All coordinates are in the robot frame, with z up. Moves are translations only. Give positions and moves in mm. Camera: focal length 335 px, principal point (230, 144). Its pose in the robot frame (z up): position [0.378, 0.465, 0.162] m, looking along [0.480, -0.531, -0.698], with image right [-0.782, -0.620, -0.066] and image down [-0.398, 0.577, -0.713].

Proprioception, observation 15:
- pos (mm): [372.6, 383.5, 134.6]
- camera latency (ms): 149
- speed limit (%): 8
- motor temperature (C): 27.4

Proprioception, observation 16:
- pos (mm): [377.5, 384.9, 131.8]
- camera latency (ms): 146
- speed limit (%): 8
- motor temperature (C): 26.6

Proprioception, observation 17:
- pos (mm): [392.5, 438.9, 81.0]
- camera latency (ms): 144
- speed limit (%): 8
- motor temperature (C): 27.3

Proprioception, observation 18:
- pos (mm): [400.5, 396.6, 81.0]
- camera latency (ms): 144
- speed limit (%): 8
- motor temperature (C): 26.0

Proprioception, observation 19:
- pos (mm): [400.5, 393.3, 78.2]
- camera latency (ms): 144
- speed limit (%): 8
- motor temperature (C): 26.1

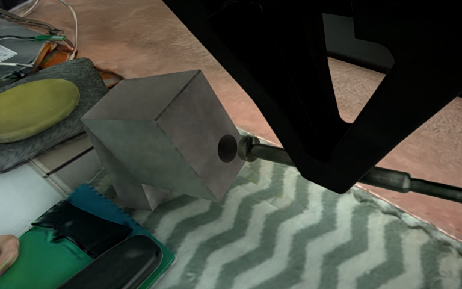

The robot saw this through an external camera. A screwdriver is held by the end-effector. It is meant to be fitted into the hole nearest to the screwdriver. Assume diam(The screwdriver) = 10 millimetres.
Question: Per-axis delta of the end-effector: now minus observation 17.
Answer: [8.0, -45.6, -2.8]
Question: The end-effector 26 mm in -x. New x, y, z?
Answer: [374.5, 393.3, 78.2]
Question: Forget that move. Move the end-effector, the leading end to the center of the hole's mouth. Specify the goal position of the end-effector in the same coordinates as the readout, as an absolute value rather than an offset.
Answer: [407.1, 396.1, 76.4]
